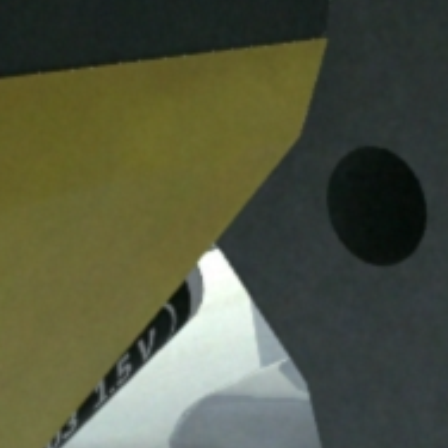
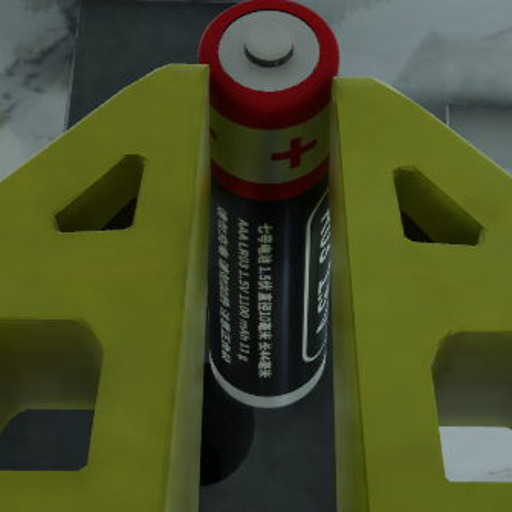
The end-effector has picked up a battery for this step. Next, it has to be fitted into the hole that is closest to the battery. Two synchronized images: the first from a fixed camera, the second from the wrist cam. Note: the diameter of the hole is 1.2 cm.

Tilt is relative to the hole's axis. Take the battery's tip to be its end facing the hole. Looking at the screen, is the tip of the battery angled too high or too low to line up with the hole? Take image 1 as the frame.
Too high
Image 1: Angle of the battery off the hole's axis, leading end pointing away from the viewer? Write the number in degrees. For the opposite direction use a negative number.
+5
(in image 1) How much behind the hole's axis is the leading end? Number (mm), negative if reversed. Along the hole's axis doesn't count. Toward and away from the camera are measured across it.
+3.0
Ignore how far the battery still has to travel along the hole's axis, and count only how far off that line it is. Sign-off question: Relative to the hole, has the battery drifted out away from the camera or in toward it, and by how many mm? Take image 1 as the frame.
Out away from the camera, 3.0 mm
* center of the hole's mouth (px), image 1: (375, 206)
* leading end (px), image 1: (157, 270)
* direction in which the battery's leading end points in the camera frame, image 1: [0.50, -0.48, 0.72]
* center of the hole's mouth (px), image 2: (196, 422)
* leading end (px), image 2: (267, 358)
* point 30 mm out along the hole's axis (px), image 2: (235, 347)
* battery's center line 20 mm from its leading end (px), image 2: (268, 232)
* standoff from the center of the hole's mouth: 27.9 mm
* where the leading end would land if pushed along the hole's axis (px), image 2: (226, 426)
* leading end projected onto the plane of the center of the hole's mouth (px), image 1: (349, 205)
